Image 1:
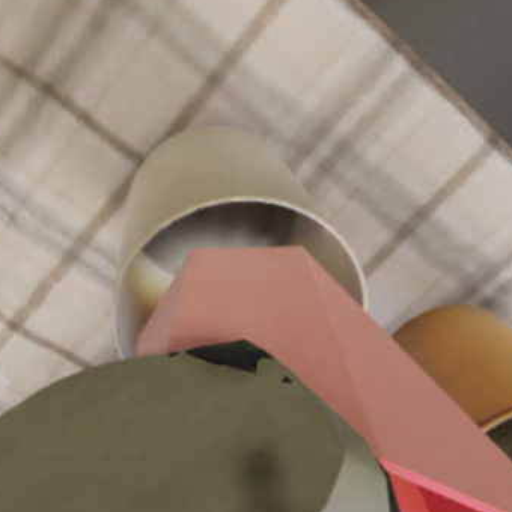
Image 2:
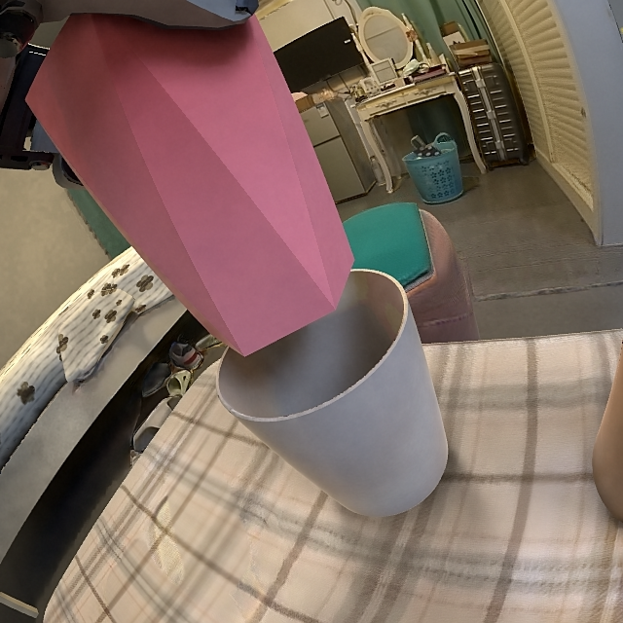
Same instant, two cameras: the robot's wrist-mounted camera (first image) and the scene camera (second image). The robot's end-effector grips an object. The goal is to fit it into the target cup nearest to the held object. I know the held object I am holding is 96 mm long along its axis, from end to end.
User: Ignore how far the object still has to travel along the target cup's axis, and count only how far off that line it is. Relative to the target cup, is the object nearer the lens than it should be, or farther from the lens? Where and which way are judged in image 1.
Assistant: Nearer
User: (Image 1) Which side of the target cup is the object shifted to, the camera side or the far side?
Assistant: The camera side, 3.9 mm.
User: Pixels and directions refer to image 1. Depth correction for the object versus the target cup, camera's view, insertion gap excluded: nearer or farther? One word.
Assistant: farther
